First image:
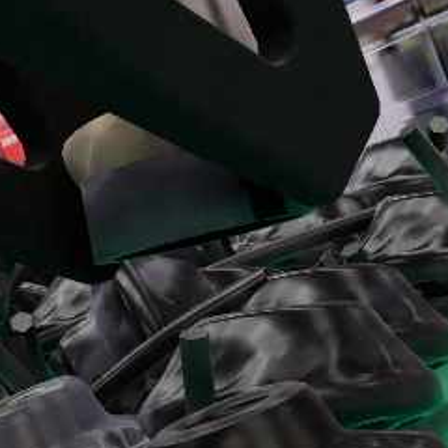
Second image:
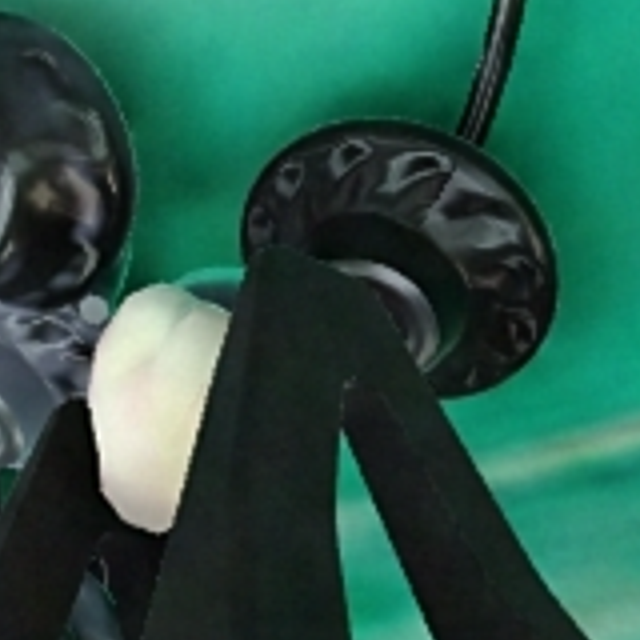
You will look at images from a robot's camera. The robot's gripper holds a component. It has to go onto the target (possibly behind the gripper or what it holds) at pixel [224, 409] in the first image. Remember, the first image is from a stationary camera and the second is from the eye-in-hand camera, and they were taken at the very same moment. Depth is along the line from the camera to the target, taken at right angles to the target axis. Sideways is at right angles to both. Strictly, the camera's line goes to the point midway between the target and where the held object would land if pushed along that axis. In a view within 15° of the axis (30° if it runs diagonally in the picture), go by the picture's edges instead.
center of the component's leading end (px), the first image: [205, 238]
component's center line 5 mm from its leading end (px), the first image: [195, 193]
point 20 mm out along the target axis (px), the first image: [155, 233]
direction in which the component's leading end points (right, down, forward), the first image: [0.23, 0.97, -0.06]
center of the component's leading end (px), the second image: [247, 371]
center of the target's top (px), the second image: [363, 326]
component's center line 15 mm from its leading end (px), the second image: [179, 444]
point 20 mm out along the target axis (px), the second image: [304, 435]
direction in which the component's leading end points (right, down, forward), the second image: [0.44, -0.41, 0.80]
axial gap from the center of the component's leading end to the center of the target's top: 17.3 mm
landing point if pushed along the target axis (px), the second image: [302, 281]
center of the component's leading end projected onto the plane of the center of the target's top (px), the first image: [263, 384]
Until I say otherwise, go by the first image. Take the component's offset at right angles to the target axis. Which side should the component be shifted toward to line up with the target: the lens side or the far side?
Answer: the lens side
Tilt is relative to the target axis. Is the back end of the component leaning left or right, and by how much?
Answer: Right, 8.0°
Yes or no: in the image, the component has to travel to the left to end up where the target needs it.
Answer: Yes
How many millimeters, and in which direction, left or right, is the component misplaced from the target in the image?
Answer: 4.9 mm, right
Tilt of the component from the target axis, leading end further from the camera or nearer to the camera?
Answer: nearer
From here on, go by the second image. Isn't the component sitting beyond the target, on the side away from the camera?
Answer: No
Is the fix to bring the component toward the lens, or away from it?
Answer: Away from the lens, 1.3 mm.
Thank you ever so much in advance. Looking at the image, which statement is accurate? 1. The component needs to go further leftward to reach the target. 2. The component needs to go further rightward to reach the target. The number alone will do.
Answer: 2
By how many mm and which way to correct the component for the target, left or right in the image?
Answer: 8.7 mm right
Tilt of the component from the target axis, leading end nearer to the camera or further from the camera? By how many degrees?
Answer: further, 5.4°
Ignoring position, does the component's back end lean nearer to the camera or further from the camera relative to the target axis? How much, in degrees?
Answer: nearer, 5.4°
